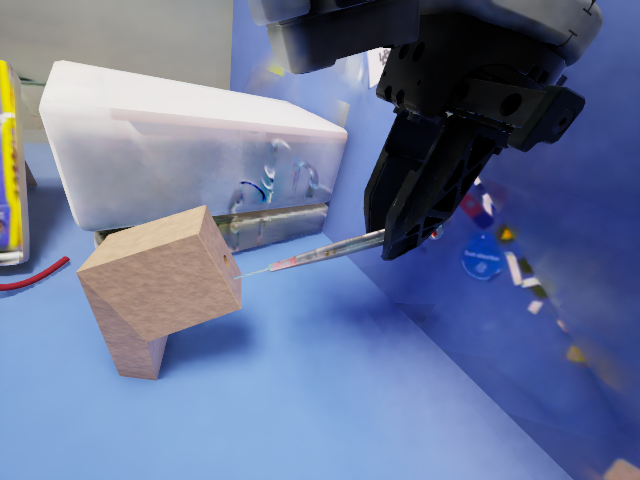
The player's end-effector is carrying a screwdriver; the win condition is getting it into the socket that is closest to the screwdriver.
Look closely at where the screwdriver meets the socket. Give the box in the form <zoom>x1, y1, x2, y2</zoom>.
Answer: <zoom>180, 220, 280, 320</zoom>
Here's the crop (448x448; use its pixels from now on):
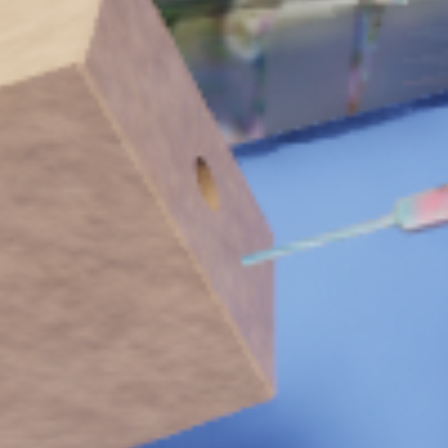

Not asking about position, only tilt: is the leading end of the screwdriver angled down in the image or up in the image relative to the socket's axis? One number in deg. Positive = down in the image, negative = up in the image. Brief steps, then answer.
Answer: Leading end at (242, 261)
20 mm back along its center line: (407, 215)
If it were straight, that would be at (404, 206)
The difference has a component of 10.1 px down in the image
At about 8.26 px/mm, that's 10.1 / 8.26 = 1.2 mm
Its back end leans asin(1.2 / 20) = 3° that way, so its leading end points up in the image
Final answer: -3
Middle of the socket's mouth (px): (206, 183)
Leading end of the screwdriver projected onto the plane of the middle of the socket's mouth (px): (235, 263)
